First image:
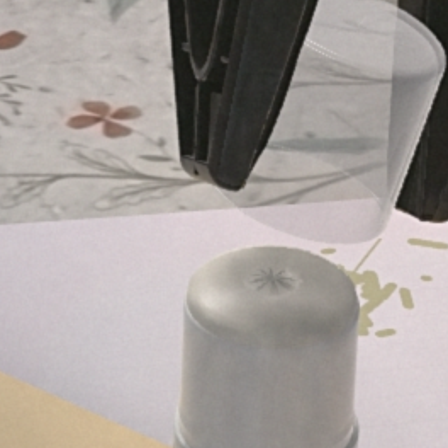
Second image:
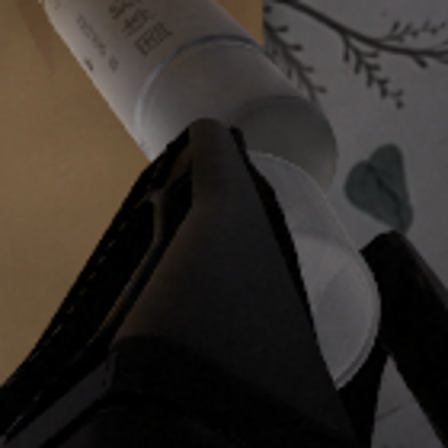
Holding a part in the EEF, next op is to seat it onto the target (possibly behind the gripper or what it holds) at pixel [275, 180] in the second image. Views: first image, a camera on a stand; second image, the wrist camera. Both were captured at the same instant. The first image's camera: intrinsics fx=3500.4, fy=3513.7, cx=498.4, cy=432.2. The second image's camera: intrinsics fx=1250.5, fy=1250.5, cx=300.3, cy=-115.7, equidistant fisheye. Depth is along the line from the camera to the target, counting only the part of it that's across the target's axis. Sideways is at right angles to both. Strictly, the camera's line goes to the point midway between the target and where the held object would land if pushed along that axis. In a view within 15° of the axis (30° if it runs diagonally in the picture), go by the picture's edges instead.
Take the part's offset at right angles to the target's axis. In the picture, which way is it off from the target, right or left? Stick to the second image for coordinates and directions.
left
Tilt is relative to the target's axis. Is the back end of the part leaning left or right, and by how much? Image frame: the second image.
Left, 6°
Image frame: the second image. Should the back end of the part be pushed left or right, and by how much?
Right, 6°
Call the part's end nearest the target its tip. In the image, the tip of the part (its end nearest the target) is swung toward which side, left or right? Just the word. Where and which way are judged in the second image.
right
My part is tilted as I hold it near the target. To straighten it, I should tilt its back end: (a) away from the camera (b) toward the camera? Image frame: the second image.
a
